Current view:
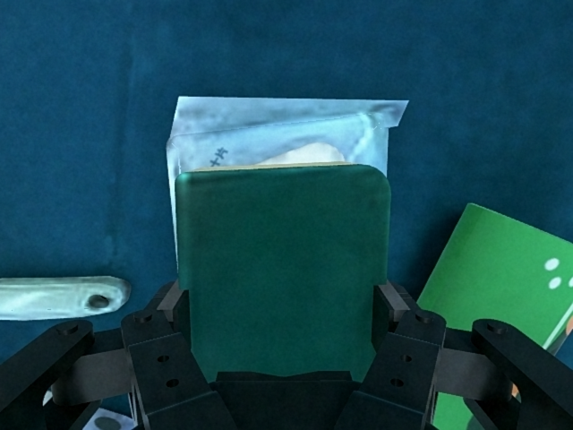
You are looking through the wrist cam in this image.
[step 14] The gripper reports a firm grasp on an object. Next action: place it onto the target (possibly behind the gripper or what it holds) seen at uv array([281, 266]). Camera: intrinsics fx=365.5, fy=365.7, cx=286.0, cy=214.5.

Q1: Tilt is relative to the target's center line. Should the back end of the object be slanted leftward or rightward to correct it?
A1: It should be slanted leftward.

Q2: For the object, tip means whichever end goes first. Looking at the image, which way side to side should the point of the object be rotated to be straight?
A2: Right

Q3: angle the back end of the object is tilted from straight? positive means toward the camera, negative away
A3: +2°
